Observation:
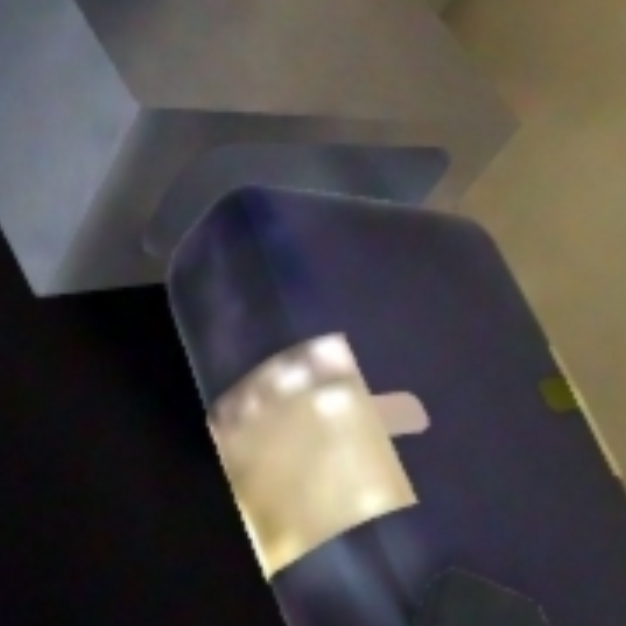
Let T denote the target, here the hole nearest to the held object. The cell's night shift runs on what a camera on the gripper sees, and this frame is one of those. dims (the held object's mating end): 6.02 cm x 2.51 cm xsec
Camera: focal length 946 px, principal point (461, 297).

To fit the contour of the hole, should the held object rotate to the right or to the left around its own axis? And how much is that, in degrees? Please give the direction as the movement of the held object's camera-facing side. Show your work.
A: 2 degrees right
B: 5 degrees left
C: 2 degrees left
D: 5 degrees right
Across its leading end, its midline runs from (299, 250) to (360, 189)
Matched to the hole, that would run from (302, 250) to (357, 189)
So it's rolled about 5° to the right
Final answer: B
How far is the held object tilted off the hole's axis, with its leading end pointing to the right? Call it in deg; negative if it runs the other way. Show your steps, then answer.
Leading end at (328, 220)
50 mm back along its center line: (455, 502)
If it were straight, that would be at (499, 478)
The difference has a component of 49.6 px to the left
At about 6.95 px/mm, that's 49.6 / 6.95 = 7.1 mm
Its rear end leans asin(7.1 / 50) = 8° that way, so its leading end points to the right
Final answer: 8
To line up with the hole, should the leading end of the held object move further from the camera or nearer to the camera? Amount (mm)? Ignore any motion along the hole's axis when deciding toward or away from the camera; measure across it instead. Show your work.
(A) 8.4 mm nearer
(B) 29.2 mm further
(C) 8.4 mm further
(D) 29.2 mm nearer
Leading end at (328, 220), hole at (313, 198)
Gap along the axis ≈ 9.5 mm
Pushed straight in, it lands at (300, 177)
Its miss has a component of 24.8 px nearer to the camera
Scale that way ≈ 2.96 px/mm
Offset = 24.8 / 2.96 = 8.4 mm
Final answer: C
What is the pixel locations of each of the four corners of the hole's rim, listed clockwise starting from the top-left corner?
(195, 141), (466, 147), (393, 238), (125, 262)
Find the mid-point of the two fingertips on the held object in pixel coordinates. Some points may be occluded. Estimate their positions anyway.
(412, 624)
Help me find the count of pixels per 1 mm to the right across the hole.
5.8
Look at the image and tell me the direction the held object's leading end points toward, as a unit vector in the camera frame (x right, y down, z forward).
[-0.41, -0.84, 0.35]
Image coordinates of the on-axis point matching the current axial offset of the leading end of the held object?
(340, 240)
